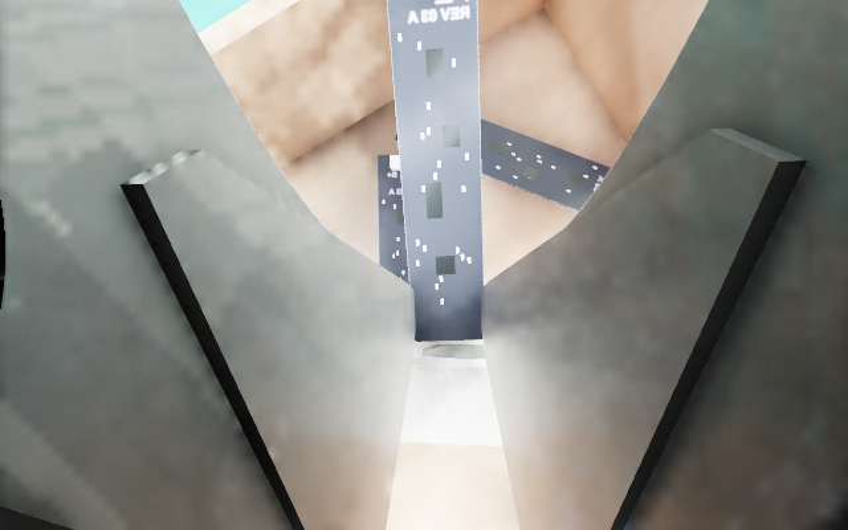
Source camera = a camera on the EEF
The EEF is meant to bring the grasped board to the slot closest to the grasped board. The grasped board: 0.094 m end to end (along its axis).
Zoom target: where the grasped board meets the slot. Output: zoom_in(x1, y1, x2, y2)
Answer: zoom_in(250, 30, 640, 420)
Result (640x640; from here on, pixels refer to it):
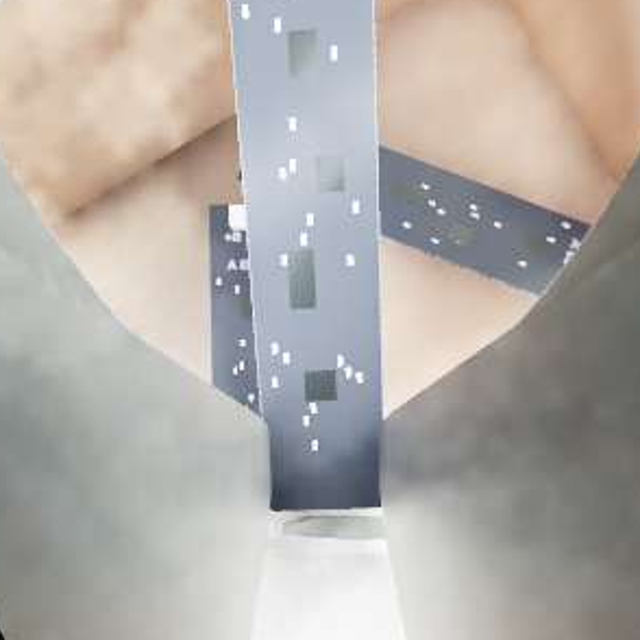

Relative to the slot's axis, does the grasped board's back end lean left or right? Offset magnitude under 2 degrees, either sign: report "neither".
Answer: Left

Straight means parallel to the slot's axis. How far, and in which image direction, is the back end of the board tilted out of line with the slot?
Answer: 4° to the left

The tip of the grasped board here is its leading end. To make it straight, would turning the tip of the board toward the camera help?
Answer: No

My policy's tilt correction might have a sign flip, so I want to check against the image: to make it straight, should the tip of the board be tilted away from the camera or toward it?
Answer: The tip should be tilted away from the camera.

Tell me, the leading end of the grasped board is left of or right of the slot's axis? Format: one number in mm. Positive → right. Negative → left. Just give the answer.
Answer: -7.3
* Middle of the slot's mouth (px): [369, 528]
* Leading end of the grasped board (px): [326, 508]
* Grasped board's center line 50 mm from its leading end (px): [312, 203]
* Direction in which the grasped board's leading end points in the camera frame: [0.06, 0.96, 0.29]
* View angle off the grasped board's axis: 63 degrees
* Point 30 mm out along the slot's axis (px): [378, 357]
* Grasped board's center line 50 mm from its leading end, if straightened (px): [335, 203]
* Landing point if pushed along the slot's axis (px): [326, 522]
